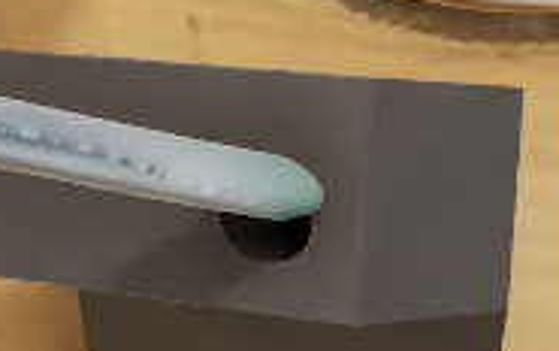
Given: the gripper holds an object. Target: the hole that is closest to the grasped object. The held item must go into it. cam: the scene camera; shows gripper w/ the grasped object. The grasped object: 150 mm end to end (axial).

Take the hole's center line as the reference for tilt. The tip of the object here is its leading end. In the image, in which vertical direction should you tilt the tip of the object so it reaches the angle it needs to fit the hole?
Up
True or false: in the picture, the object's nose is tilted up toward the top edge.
False
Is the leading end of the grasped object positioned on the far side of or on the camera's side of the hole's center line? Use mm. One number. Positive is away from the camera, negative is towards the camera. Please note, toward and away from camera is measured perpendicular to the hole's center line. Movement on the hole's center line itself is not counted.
-4.1
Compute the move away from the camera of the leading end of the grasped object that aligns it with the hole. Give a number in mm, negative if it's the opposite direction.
4.1
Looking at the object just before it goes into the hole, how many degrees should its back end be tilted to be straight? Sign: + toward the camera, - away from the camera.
+5°
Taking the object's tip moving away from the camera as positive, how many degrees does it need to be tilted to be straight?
5°
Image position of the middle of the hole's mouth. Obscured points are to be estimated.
(264,220)
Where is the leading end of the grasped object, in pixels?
(299,193)
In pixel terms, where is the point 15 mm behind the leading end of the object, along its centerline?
(161,164)
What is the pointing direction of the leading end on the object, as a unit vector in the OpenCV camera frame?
[0.55, 0.19, 0.81]
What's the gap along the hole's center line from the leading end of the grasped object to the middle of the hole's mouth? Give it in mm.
1.6 mm
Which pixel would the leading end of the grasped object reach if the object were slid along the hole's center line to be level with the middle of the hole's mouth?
(311,192)
